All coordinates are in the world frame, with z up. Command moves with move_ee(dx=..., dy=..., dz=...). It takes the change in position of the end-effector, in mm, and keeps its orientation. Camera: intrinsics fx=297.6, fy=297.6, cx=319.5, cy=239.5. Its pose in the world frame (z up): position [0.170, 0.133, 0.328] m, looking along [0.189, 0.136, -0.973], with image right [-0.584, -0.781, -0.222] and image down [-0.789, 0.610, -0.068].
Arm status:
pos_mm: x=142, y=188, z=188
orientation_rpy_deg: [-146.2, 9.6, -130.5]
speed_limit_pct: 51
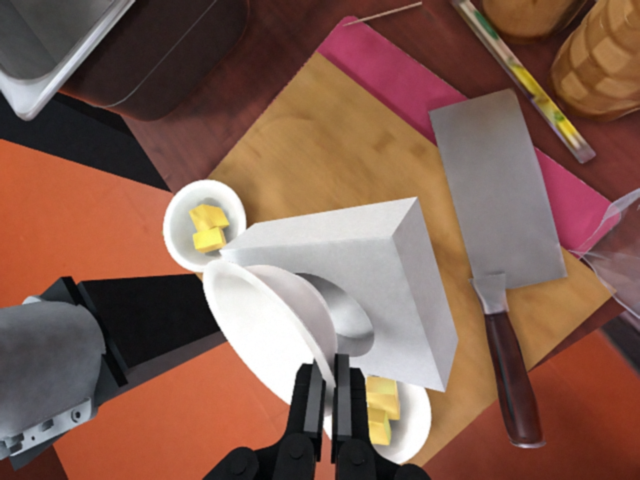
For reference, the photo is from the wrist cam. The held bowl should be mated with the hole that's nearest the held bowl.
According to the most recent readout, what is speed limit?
51%

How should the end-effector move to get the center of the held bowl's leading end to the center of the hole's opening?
move_ee(dx=-13, dy=3, dz=-23)
